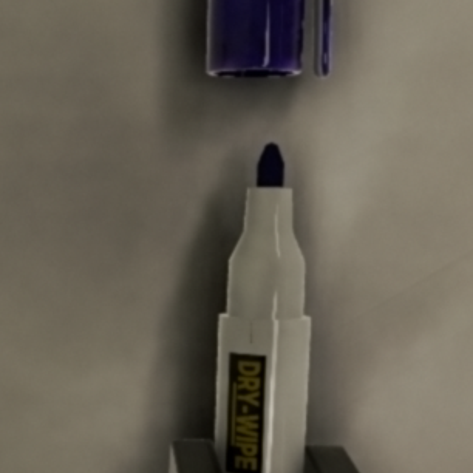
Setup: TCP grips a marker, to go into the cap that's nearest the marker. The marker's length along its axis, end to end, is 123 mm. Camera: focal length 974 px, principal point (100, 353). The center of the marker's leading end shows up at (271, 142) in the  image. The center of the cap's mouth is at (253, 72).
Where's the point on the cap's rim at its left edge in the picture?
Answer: (213, 73)
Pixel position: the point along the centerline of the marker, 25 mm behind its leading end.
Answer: (265, 295)
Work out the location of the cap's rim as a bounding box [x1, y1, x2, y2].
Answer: [213, 68, 294, 76]
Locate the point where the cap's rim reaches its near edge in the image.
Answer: (253, 68)
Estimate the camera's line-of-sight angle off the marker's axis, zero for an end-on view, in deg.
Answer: 84
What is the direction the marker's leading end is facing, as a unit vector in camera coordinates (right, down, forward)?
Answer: [0.02, -0.99, -0.12]
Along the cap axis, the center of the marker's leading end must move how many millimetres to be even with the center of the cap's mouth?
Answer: 11.2 mm
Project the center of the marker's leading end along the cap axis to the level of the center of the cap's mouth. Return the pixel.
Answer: (274, 70)
